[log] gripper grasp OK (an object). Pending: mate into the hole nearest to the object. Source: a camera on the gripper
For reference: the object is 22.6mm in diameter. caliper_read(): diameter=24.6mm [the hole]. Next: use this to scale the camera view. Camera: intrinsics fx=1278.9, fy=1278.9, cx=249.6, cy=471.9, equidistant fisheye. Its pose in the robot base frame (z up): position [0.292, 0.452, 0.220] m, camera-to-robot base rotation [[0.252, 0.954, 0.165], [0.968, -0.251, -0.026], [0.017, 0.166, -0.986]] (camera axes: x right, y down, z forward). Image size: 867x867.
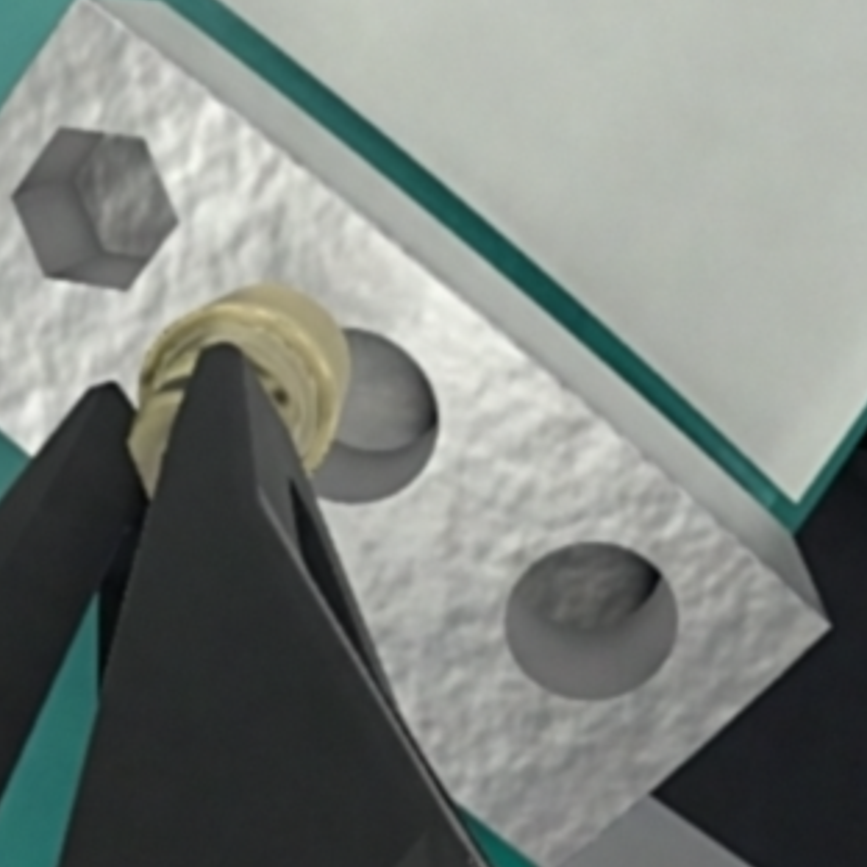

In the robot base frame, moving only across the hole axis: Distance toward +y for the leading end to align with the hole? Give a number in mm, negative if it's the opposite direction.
5.2
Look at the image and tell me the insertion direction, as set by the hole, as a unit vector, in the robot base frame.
[-0.09, 0.28, -0.96]
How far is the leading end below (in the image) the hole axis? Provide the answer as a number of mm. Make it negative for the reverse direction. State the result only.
-9.5
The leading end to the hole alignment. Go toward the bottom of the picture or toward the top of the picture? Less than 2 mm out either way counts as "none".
down
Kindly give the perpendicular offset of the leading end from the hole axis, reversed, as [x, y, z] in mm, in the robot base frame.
[11.3, 5.2, 0.4]
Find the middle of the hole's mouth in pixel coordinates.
(347, 417)
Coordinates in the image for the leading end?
(271, 361)
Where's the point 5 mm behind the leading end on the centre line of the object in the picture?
(262, 372)
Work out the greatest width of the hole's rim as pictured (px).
186 px
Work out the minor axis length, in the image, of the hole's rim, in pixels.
173 px
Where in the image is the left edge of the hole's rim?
(256, 411)
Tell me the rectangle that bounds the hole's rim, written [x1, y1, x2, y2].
[257, 327, 439, 504]
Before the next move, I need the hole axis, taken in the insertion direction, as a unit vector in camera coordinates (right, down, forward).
[0.23, -0.31, 0.92]
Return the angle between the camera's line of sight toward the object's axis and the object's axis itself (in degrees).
19 degrees
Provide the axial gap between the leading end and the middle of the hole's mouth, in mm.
10.0 mm
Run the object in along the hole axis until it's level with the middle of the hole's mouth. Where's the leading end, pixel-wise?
(287, 343)
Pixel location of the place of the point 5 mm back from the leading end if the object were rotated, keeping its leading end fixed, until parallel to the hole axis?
(262, 371)
